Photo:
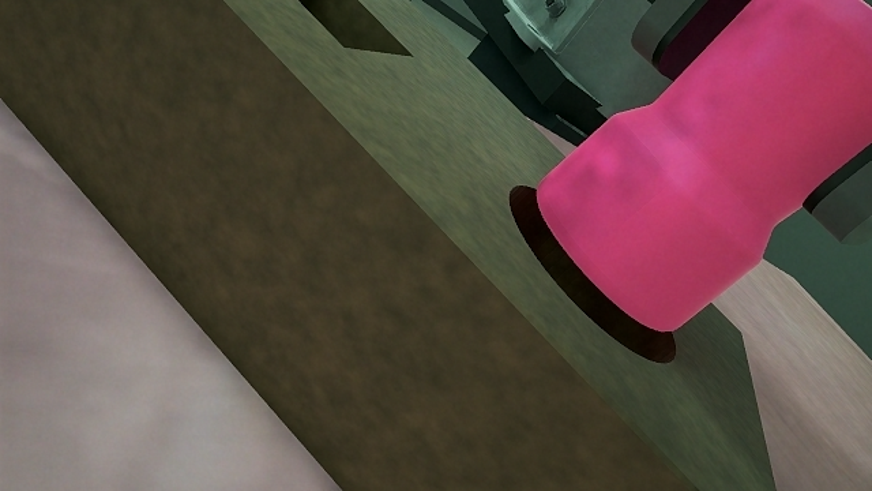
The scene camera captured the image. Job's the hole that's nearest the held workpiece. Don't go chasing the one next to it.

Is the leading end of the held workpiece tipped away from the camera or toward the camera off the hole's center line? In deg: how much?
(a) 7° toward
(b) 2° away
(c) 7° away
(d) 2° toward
d
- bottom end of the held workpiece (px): (599, 258)
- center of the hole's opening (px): (593, 267)
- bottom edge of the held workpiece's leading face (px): (667, 332)
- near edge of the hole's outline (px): (564, 293)
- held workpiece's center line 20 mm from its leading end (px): (695, 177)
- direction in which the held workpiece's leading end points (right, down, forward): [-0.65, 0.65, 0.39]
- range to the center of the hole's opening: 10.6 cm
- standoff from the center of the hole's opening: 1.7 mm
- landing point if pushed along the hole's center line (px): (592, 265)
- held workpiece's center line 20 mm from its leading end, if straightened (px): (694, 176)
